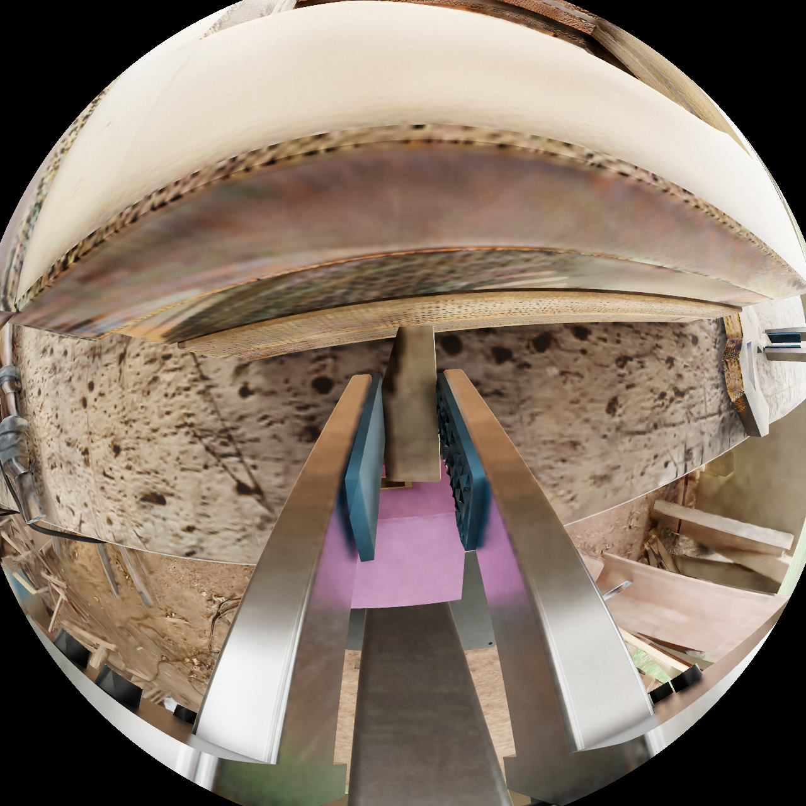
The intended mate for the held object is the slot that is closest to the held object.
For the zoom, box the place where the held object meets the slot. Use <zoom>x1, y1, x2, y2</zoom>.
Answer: <zoom>260, 300, 520, 560</zoom>
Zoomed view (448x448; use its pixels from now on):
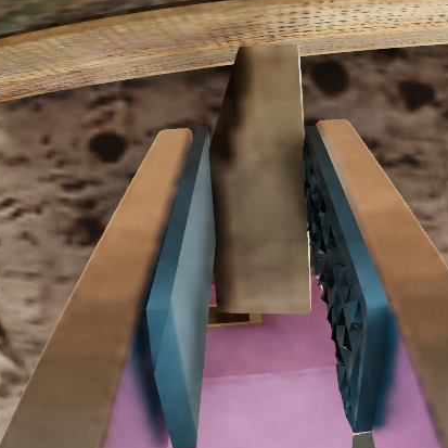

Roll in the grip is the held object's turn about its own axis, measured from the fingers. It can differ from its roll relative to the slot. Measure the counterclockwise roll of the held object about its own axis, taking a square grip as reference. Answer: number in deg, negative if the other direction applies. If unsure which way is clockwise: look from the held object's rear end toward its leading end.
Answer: -8

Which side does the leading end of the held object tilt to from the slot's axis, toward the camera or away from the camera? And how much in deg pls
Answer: toward, 1°

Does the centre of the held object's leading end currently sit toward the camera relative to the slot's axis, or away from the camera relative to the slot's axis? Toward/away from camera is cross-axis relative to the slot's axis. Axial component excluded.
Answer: toward

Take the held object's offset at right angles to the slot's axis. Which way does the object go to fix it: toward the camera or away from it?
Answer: Away from the camera, 7.5 mm.

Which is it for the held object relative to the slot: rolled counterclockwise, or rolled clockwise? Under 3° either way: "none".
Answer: clockwise

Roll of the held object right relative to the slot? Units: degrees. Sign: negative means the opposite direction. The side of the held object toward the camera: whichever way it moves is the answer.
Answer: -11
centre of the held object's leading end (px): x=265, y=306
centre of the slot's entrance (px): x=203, y=315
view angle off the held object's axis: 62°
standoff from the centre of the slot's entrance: 5.1 mm
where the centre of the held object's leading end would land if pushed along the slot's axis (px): x=266, y=328
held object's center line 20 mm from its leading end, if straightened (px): x=259, y=210
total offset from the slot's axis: 14.8 mm
